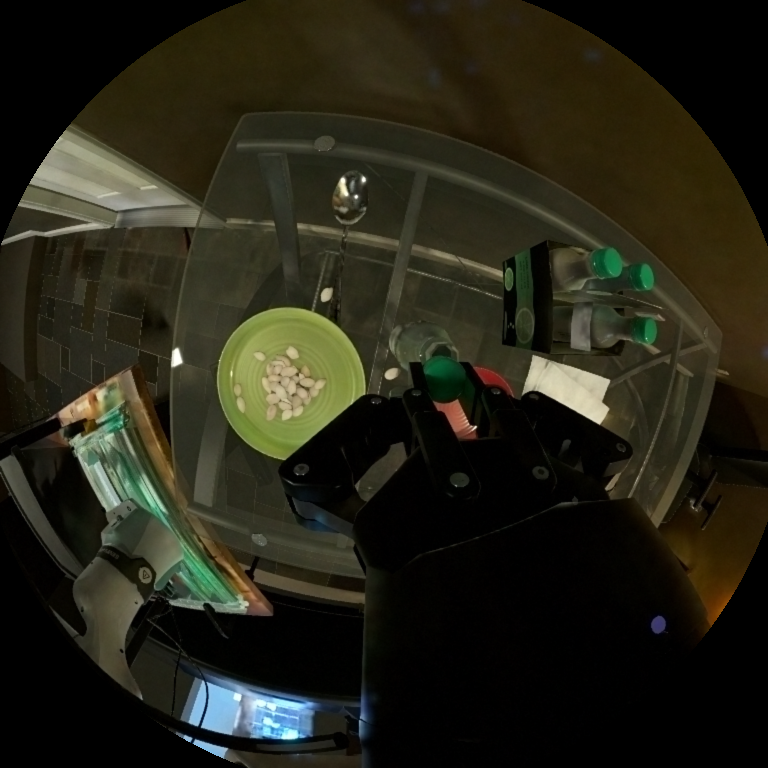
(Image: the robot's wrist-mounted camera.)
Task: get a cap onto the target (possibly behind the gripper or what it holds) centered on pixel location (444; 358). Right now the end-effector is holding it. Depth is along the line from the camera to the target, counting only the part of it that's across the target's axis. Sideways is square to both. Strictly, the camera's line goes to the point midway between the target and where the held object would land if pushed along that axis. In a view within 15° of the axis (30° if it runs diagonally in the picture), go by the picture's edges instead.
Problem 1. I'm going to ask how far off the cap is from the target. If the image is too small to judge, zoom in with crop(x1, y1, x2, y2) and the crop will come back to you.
crop(380, 320, 490, 430)
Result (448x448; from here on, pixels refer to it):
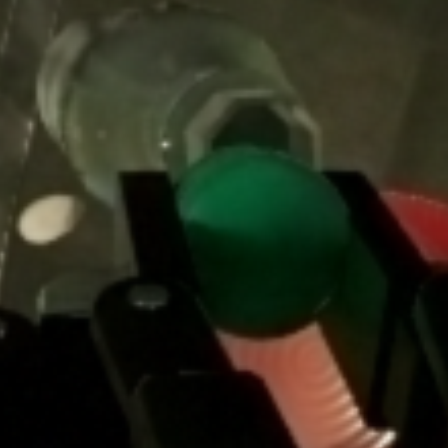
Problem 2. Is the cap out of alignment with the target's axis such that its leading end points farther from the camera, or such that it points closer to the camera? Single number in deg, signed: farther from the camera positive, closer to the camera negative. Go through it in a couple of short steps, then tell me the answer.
If it were straight, the cap would be seen about 18° from end-on
It's seen about 14° from end-on
Its tail end leans 18 - 14 = 4° closer to the camera, so its leading end points farther from the camera
=> 4
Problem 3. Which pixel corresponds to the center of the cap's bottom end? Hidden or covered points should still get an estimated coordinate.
(243, 231)
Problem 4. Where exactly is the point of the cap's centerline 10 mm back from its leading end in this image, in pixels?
(257, 242)
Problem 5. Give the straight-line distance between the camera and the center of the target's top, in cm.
17.8 cm
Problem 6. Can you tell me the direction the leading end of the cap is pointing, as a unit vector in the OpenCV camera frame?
[0.01, -0.18, 0.98]
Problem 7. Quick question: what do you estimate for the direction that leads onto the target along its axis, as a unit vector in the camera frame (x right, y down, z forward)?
[-0.05, -0.21, 0.98]
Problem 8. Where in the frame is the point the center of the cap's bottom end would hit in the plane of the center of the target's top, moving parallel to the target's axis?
(228, 219)
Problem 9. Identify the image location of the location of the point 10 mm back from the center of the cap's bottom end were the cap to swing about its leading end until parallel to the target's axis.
(261, 244)
